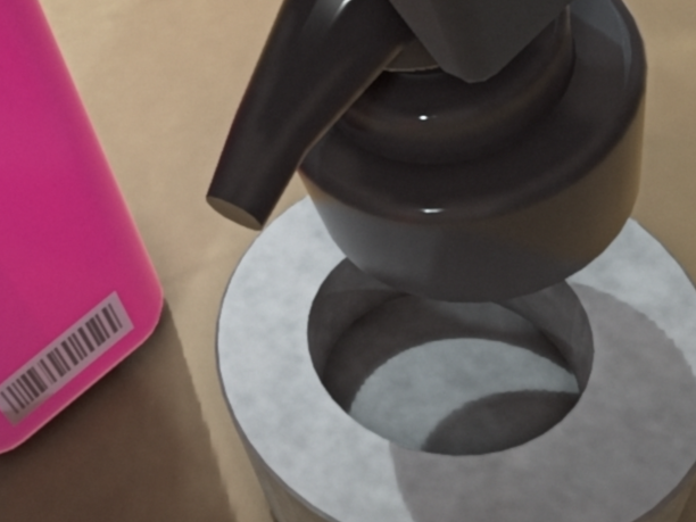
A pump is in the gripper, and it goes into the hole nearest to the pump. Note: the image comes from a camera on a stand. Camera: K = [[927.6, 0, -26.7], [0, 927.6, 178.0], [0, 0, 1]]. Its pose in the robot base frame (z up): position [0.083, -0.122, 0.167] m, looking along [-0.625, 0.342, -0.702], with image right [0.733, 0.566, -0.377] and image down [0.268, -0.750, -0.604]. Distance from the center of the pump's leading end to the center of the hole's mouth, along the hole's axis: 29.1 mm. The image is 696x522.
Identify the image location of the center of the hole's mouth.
(441, 332)
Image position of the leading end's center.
(464, 168)
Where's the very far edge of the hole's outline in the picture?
(439, 227)
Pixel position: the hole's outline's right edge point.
(593, 339)
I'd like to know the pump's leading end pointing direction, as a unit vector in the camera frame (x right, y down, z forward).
[0.50, 0.47, 0.73]
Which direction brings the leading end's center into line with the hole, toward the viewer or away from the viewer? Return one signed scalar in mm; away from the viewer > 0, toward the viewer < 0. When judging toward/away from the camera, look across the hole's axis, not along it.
-6.9
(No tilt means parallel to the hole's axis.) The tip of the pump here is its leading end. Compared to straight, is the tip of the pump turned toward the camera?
No
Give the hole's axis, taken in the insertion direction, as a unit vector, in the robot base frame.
[0.00, 0.00, -1.00]
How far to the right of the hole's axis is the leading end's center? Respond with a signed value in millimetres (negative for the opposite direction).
3.2
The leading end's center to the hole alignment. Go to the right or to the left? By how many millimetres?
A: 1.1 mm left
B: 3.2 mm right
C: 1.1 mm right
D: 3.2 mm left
D
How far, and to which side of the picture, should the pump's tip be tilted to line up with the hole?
5° to the left
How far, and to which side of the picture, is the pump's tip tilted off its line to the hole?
5° to the right
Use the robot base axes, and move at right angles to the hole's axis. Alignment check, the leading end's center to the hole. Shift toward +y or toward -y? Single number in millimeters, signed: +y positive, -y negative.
-7.6
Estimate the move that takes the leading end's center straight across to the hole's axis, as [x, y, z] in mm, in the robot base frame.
[-0.5, -7.6, 0.0]
